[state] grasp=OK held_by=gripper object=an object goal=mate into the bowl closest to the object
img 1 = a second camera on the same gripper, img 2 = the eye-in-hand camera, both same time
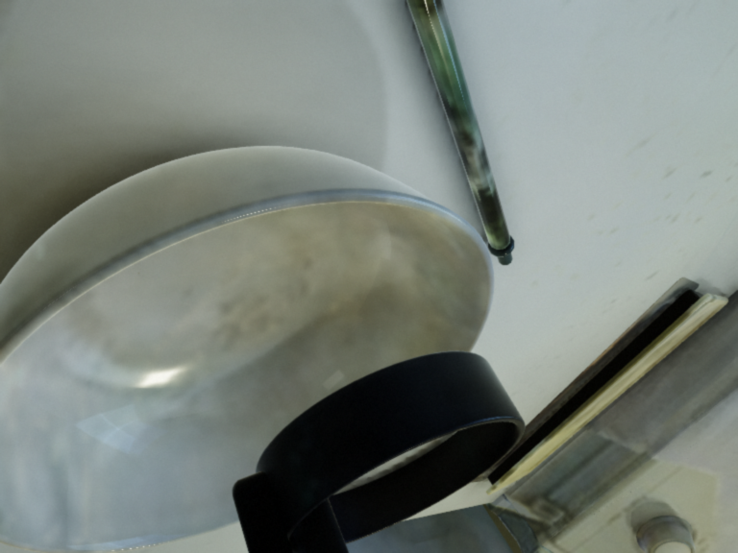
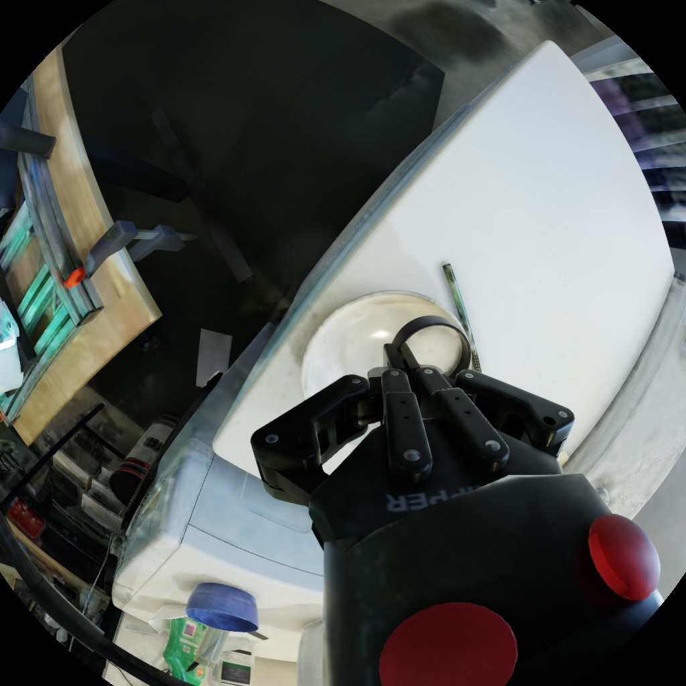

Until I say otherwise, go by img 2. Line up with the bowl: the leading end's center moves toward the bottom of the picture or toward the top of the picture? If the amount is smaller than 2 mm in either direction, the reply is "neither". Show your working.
Leading end at (427,352), bowl at (390,380)
Gap along the axis ≈ 33.5 mm
Pushed straight in, it lands at (410,337)
Its miss has a component of 43.0 px toward the top of the picture
Scale that way ≈ 1.23 px/mm
Offset = 43.0 / 1.23 = 35.0 mm
Answer: Down
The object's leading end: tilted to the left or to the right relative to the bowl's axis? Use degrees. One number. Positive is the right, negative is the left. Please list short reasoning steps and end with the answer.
Leading end at (427,352)
10 mm back along its center line: (432,359)
If it were straight, that would be at (432,357)
The difference has a component of 0.7 px to the left
At about 1.48 px/mm, that's 0.7 / 1.48 = 0.5 mm
Its back end leans asin(0.5 / 10) = 3° that way, so its leading end points to the right
Answer: 3
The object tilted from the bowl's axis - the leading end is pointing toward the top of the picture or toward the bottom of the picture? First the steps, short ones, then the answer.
Leading end at (427,352)
10 mm back along its center line: (432,359)
If it were straight, that would be at (432,357)
The difference has a component of 1.5 px toward the bottom of the picture
At about 1.54 px/mm, that's 1.5 / 1.54 = 1.0 mm
Its back end leans asin(1.0 / 10) = 6° that way, so its leading end points toward the top of the picture
Answer: Up
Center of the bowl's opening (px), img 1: (261,404)
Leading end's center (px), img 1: (376,423)
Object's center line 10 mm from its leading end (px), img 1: (398,469)
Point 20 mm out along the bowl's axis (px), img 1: (292,470)
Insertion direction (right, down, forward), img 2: [-0.10, -0.31, 0.95]
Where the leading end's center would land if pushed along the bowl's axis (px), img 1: (305,303)
